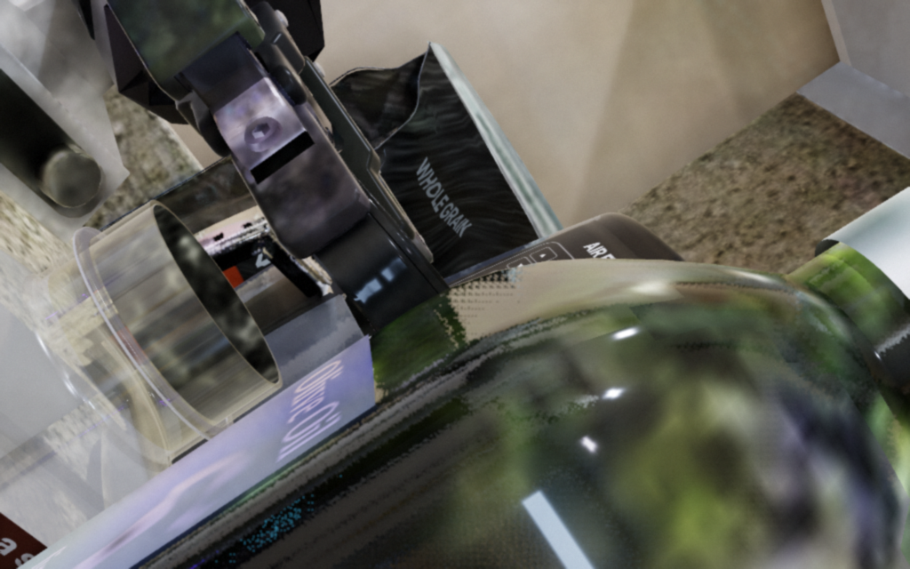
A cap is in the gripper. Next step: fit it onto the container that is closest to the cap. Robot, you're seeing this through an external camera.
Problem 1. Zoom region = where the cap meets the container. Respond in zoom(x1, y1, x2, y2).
zoom(70, 89, 550, 569)
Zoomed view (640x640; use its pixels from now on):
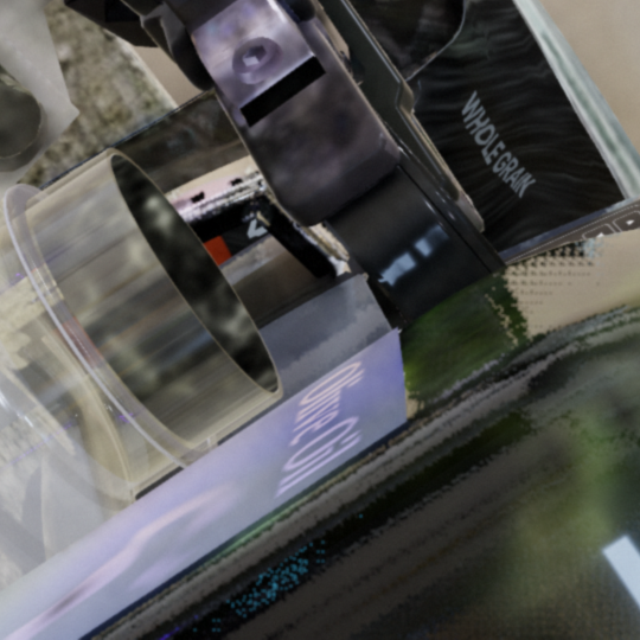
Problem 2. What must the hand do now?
Swing the cap's rear end 7 degrees down in the image and 2 degrees closer to the camera, pivoting on its leading end. Shift the cap 14.1 mm up in the image and 31.1 mm closer to the camera. Then push it straight on.
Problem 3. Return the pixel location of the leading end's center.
(360, 259)
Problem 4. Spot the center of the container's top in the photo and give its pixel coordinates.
(197, 273)
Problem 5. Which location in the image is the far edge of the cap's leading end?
(361, 255)
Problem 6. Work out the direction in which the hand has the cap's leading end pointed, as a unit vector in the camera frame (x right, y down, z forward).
[-0.76, 0.65, -0.05]
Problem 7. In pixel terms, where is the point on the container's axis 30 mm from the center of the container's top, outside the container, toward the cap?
(344, 175)
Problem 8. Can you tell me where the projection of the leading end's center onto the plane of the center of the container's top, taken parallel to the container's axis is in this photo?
(263, 323)
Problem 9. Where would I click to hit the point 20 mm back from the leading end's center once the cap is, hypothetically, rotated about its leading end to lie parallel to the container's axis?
(447, 201)
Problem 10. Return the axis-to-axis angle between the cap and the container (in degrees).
7 degrees
